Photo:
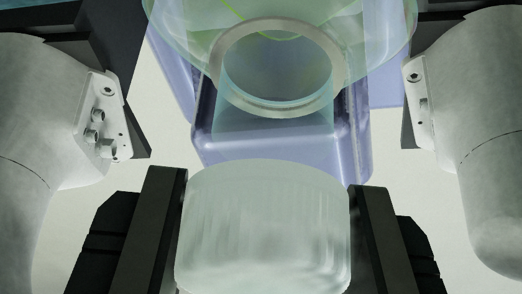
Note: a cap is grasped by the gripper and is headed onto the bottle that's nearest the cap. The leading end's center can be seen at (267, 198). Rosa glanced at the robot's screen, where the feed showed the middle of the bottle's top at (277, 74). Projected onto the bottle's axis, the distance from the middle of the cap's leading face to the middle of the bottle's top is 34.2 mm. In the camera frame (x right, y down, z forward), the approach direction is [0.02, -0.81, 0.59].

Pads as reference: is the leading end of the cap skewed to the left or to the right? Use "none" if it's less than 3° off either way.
none
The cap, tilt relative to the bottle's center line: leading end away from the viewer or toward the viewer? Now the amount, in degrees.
Toward, 7°
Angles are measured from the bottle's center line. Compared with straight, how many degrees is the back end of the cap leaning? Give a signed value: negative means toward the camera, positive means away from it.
+7°
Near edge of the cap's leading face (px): (270, 157)
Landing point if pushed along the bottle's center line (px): (276, 74)
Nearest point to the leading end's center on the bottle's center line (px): (268, 198)
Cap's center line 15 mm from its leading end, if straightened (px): (262, 269)
